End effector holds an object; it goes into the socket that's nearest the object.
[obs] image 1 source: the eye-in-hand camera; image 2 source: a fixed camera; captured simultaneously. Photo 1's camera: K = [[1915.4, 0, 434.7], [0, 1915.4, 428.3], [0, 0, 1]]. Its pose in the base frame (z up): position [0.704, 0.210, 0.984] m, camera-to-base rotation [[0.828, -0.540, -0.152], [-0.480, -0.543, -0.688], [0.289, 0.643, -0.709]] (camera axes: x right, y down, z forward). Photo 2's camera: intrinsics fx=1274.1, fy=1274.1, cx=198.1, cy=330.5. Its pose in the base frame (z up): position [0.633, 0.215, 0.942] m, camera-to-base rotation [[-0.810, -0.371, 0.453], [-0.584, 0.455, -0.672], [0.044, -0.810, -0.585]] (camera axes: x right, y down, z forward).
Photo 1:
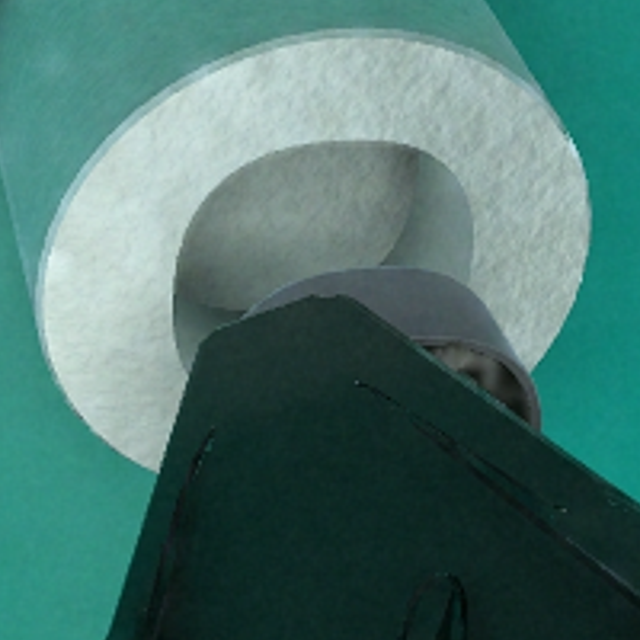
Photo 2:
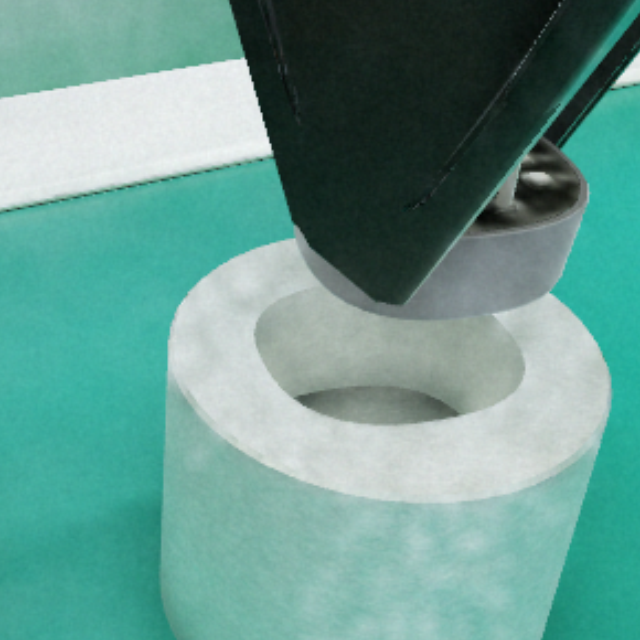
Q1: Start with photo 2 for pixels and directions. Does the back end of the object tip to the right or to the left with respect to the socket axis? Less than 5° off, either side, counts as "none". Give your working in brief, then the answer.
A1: Leading end at [425, 256]
10 mm back along its center line: [441, 170]
If it were straight, that would be at [440, 169]
The difference has a component of 1.1 px to the right
At about 10.41 px/mm, that's 1.1 / 10.41 = 0.1 mm
Its back end leans asin(0.1 / 10) = 1° that way, so its leading end points to the left
Answer: none
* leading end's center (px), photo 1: [350, 395]
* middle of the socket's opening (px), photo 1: [325, 286]
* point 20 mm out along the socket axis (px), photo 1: [391, 442]
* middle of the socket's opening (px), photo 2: [388, 346]
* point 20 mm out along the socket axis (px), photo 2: [414, 182]
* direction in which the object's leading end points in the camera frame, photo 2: [-0.05, 0.80, 0.59]
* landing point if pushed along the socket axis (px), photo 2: [409, 347]
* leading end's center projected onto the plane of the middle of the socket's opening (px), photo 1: [314, 307]

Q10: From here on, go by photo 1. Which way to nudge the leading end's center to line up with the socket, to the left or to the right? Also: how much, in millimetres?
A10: 1.5 mm right

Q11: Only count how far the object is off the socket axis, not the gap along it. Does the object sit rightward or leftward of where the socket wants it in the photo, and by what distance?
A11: Leftward, 1.5 mm

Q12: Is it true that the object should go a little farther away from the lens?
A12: No

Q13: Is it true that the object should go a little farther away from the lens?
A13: No
